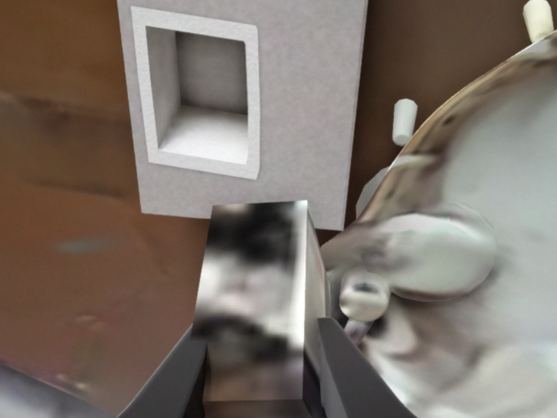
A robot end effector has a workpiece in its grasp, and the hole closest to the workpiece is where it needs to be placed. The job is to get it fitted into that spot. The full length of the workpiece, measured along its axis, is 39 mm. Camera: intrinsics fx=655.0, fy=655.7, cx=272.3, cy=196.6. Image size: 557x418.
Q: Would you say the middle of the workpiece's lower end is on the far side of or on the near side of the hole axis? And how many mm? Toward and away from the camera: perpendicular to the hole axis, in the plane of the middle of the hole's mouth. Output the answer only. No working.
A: far side, 11 mm
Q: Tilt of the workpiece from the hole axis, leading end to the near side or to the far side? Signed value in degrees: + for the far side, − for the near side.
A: -9
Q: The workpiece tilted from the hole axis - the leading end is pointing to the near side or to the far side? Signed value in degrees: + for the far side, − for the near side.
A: -9
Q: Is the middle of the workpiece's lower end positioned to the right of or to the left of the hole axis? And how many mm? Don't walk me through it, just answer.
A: right, 24 mm
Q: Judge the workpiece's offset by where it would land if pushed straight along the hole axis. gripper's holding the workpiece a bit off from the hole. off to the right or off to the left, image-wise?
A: to the right
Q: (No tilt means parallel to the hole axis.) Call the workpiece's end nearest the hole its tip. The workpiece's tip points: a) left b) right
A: a
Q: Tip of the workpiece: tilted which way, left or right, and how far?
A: 7° to the left
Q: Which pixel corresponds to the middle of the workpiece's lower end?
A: (275, 248)
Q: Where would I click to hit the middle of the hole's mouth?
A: (199, 99)
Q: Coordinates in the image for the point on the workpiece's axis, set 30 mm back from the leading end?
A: (268, 388)
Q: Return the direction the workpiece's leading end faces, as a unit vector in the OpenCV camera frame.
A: [0.04, -0.72, 0.69]
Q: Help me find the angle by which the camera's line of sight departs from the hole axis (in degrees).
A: 29 deg
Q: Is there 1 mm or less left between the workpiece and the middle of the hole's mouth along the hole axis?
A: no
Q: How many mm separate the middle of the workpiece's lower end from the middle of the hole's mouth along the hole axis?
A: 29 mm
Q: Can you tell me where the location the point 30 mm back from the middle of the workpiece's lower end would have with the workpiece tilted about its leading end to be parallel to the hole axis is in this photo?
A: (254, 367)
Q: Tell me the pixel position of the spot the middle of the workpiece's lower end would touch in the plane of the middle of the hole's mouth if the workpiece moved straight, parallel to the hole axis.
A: (288, 169)
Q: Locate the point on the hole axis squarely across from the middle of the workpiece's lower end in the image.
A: (167, 169)
